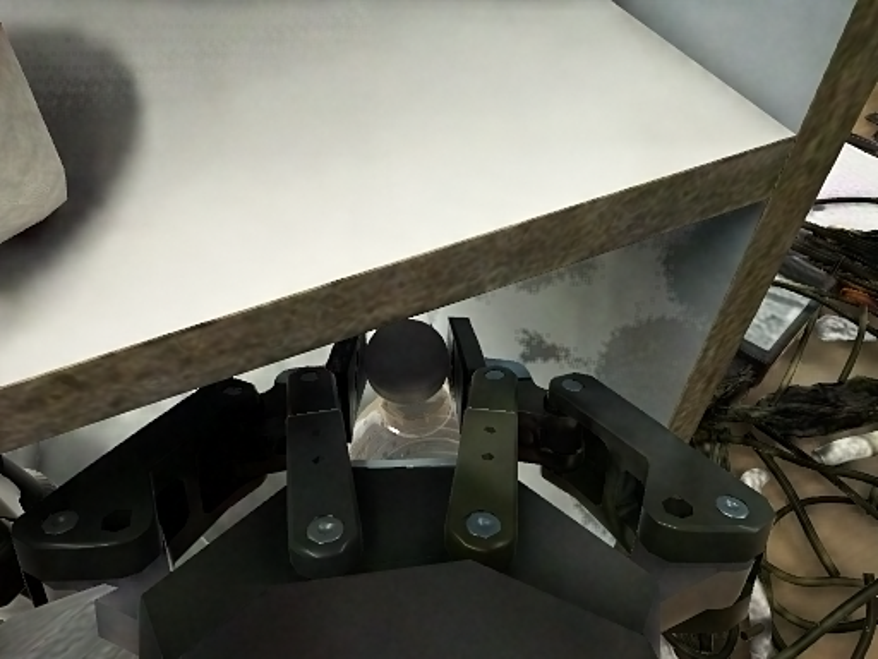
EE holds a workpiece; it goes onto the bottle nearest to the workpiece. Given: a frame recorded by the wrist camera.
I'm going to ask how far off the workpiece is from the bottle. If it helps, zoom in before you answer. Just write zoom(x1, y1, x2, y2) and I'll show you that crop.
zoom(330, 260, 510, 440)
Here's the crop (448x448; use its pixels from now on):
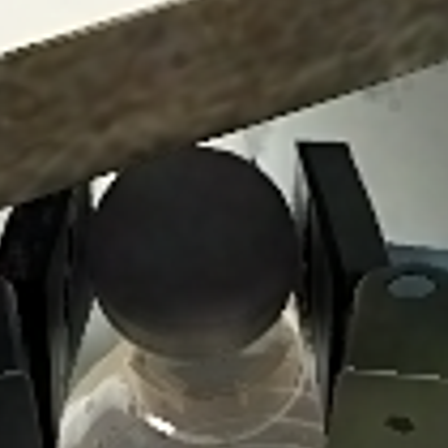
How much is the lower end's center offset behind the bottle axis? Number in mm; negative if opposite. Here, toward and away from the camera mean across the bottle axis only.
2.8
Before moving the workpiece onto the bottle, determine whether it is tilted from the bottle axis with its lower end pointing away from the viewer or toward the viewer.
Away
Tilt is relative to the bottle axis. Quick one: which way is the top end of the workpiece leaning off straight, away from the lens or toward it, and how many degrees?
Toward the lens, 14°
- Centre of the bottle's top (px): (208, 324)
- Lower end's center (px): (193, 265)
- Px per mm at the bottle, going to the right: 7.6
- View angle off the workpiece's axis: 22°
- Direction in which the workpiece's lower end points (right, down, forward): [-0.03, 0.43, 0.90]
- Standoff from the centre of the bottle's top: 9.6 mm
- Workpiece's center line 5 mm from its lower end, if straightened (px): (189, 241)
